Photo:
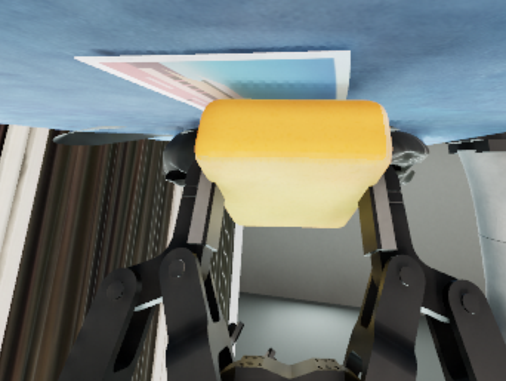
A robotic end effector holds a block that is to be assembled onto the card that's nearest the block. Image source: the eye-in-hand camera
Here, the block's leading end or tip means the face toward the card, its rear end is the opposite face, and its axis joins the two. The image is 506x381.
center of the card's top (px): [256, 98]
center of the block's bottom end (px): [291, 150]
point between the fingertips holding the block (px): [292, 159]
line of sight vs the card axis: 79°
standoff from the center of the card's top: 27 mm
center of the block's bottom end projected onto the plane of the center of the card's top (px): [292, 100]
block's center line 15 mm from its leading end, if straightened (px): [290, 181]
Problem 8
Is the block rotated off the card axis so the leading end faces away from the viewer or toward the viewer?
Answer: away
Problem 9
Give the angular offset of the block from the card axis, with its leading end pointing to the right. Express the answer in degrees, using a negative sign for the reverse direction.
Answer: 1
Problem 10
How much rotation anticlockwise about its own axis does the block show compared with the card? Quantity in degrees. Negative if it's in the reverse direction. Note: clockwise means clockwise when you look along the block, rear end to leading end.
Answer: -7
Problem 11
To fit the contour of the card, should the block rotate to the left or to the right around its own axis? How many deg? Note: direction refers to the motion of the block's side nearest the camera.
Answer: left, 7°
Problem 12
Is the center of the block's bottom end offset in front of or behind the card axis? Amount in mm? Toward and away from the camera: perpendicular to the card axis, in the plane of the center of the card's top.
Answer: Unclear from this view: somewhere between 3 mm in front and 13 mm behind. A closer look or another angle would help.
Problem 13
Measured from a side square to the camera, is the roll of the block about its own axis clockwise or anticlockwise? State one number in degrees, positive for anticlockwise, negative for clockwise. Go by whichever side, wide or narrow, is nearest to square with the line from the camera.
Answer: -1
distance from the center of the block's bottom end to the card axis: 20 mm
